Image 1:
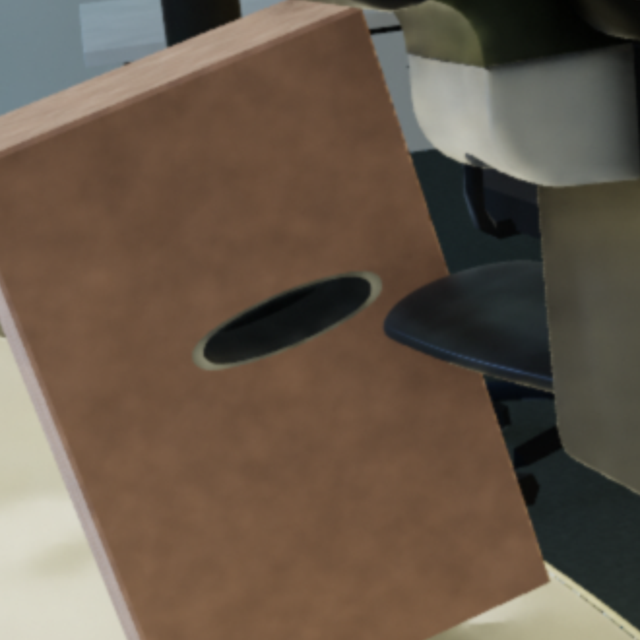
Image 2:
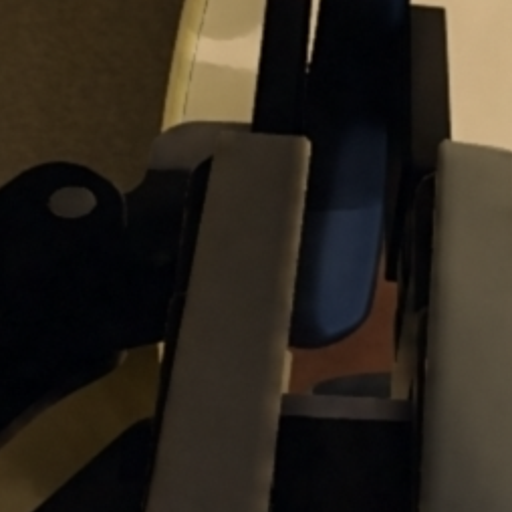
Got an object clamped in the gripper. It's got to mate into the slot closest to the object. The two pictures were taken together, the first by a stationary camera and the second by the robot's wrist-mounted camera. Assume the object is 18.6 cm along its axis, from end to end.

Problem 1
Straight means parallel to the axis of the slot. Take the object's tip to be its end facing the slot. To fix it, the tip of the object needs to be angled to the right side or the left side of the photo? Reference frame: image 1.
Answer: It needs to be angled to the right side.
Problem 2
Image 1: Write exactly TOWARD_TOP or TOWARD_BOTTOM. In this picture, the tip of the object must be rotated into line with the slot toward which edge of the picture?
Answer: TOWARD_TOP
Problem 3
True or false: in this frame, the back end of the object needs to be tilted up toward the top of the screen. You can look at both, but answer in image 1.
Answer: False
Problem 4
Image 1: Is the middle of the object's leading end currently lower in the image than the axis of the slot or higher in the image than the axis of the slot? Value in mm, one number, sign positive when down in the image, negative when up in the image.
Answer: -6.7
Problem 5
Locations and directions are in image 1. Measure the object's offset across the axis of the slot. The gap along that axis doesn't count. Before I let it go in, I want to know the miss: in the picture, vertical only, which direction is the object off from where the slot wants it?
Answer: Up
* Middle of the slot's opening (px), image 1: (287, 319)
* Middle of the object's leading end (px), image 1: (432, 290)
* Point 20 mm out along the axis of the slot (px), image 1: (340, 359)
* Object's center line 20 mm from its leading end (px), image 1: (505, 312)
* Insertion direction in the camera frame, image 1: [-0.25, -0.21, 0.95]
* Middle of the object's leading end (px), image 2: (314, 344)
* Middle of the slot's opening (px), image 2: (369, 387)
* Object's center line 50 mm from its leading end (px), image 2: (338, 160)
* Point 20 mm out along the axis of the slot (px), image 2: (384, 320)
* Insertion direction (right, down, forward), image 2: [-0.21, 0.75, 0.63]
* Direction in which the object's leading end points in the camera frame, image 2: [-0.17, 0.69, 0.70]
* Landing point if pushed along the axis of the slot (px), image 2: (304, 403)
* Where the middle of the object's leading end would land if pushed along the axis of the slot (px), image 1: (380, 261)
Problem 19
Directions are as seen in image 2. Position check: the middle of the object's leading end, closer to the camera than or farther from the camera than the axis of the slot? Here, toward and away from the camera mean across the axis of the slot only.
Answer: Closer
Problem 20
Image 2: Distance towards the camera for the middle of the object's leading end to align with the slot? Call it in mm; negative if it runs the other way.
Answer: -6.9
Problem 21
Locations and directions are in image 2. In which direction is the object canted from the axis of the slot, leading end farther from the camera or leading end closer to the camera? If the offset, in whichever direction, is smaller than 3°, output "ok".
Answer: Farther
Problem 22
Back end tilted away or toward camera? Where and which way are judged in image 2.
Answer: toward
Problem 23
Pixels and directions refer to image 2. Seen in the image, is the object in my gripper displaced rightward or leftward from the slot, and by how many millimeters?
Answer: Leftward, 11.8 mm
